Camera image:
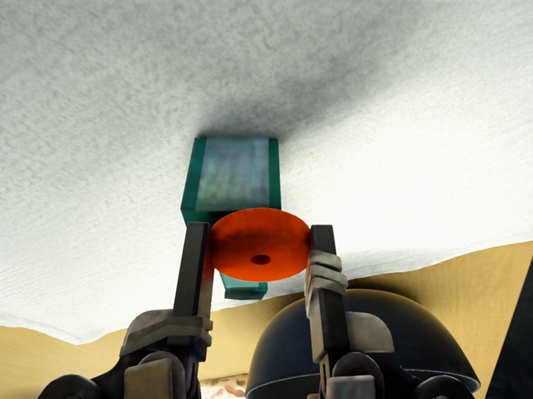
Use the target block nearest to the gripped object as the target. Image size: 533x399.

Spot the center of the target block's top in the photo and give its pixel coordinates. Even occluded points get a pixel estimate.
(233, 232)
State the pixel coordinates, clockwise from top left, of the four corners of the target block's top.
(180, 210), (281, 210), (279, 250), (193, 250)
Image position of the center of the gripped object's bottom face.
(260, 237)
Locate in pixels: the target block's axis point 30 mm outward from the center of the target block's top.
(228, 311)
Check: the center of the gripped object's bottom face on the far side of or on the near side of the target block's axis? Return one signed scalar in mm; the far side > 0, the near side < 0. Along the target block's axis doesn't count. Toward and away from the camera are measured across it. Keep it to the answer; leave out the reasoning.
-4.1
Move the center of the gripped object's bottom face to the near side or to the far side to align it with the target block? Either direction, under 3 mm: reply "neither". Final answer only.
Far side
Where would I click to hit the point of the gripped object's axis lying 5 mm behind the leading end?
(260, 249)
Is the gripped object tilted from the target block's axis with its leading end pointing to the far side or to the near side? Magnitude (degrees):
Near side, 0.4°
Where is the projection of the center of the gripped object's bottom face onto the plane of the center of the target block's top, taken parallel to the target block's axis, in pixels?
(260, 226)
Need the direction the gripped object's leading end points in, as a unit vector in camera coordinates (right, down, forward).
[-0.02, -0.77, 0.64]
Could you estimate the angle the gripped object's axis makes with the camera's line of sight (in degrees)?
57.0°
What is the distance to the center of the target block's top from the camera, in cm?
12.4 cm
